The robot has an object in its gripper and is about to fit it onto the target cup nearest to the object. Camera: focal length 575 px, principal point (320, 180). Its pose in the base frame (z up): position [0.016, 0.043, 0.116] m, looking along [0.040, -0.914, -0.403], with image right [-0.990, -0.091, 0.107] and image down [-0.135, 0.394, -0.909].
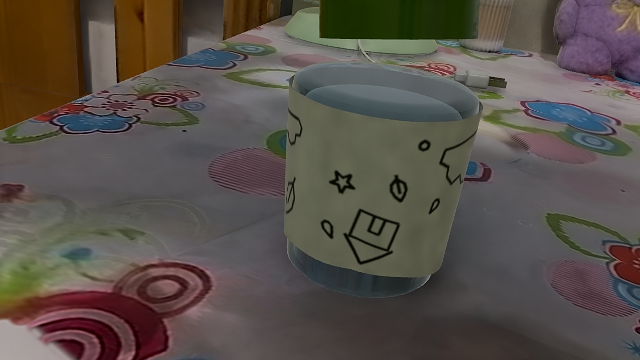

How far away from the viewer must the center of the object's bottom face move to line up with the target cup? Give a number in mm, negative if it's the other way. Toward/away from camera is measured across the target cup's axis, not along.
3.5
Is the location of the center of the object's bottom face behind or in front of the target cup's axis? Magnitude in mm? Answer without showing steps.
3.5 mm in front
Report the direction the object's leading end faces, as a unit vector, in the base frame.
[-0.12, 0.15, -0.98]
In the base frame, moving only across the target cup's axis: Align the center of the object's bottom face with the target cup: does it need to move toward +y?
No
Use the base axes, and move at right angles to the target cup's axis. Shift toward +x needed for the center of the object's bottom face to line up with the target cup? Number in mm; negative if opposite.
1.0
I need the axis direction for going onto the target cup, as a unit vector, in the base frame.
[0.00, 0.00, -1.00]
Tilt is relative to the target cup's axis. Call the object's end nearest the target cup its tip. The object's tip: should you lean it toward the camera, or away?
away
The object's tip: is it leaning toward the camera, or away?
toward
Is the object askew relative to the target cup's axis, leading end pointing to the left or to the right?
Right
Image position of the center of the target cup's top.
(386, 81)
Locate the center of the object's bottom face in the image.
(397, 37)
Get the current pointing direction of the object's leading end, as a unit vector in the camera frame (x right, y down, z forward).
[0.00, 0.97, 0.26]
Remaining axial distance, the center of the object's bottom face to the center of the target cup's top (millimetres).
15.7 mm
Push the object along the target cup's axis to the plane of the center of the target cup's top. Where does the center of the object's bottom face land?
(389, 84)
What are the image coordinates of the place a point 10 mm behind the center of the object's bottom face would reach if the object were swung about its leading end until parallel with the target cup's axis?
(402, 6)
